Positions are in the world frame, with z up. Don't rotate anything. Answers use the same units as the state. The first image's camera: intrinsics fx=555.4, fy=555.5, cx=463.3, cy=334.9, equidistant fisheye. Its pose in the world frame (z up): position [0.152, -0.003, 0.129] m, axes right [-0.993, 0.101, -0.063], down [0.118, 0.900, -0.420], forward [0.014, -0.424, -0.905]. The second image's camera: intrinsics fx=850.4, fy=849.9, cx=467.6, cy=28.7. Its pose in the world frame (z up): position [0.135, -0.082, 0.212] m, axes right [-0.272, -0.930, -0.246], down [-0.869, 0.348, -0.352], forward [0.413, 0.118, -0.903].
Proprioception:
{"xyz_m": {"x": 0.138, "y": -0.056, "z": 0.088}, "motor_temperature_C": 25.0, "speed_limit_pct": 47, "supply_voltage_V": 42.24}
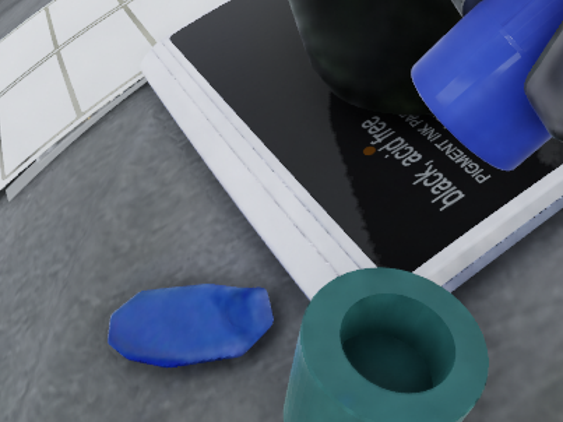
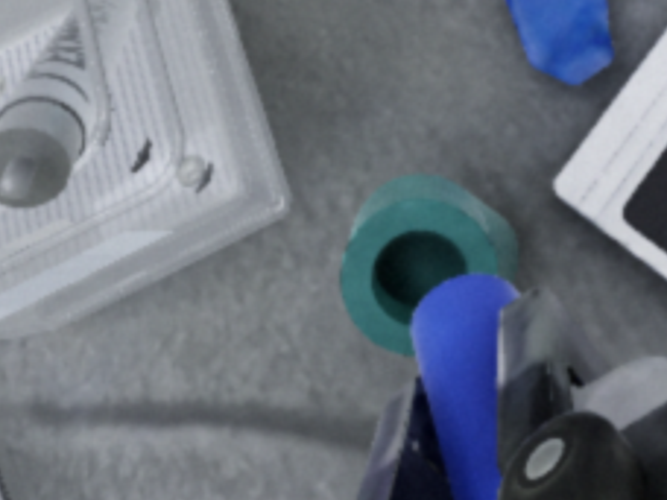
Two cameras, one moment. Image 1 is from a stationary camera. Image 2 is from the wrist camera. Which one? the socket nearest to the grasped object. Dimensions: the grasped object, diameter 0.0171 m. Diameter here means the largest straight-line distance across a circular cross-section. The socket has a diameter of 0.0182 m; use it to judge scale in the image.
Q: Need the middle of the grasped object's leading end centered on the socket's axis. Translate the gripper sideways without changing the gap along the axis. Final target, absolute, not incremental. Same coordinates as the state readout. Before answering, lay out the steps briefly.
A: Now at {"x": 0.138, "y": -0.056, "z": 0.088}
Move by {"x": -0.002, "y": 0.008, "z": 0.001}
x: 0.138 - 0.002 = 0.136
y: -0.056 + 0.008 = -0.048
z: 0.088 + 0.001 = 0.089
Final answer: {"x": 0.136, "y": -0.048, "z": 0.089}
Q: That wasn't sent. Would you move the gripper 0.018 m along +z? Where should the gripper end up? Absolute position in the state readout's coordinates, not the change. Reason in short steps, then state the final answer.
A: Now at {"x": 0.138, "y": -0.056, "z": 0.088}
Move by {"x": 0.000, "y": 0.000, "z": 0.018}
x: 0.138 + 0.000 = 0.138
y: -0.056 + 0.000 = -0.056
z: 0.088 + 0.018 = 0.106
Final answer: {"x": 0.138, "y": -0.056, "z": 0.106}
